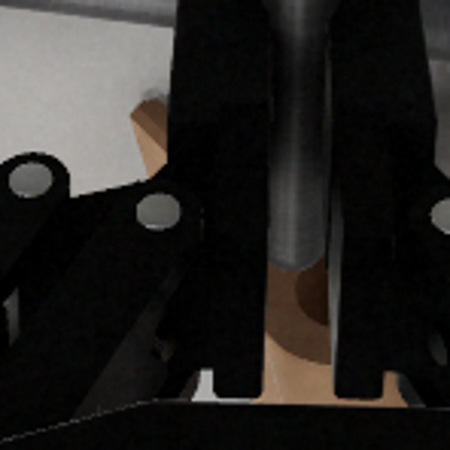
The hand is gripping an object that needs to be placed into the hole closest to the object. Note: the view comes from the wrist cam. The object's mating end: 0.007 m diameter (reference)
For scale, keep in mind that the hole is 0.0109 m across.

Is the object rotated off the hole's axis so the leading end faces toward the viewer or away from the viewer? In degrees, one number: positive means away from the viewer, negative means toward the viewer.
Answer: 0

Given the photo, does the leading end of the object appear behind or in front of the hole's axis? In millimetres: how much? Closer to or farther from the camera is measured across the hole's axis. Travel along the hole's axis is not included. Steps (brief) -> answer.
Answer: Leading end at (290, 260), hole at (347, 283)
Gap along the axis ≈ 14.9 mm
Pushed straight in, it lands at (320, 368)
Its miss has a component of 73.7 px toward the viewer
Scale that way ≈ 8.21 px/mm
Offset = 73.7 / 8.21 = 9.0 mm
Final answer: In front, 9.0 mm
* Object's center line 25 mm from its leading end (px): (298, 46)
